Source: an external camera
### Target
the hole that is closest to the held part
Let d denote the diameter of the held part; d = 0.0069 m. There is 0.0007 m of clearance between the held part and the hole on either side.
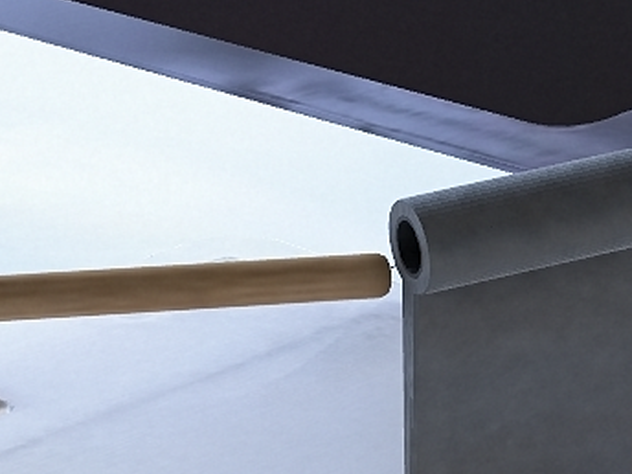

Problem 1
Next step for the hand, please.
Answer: Tilt the held part's tail end 9° toward the bottom of the picture and 2° toward the viewer, pivoting on its leading end. Move the held part 0.34 cm toward the top of the picture and 0.87 cm toward the viewer. Then slide it straight in.
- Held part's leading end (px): (385, 275)
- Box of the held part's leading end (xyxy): [378, 252, 393, 297]
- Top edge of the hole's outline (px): (402, 219)
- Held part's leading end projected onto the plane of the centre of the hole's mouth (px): (392, 273)
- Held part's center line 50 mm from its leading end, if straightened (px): (81, 343)
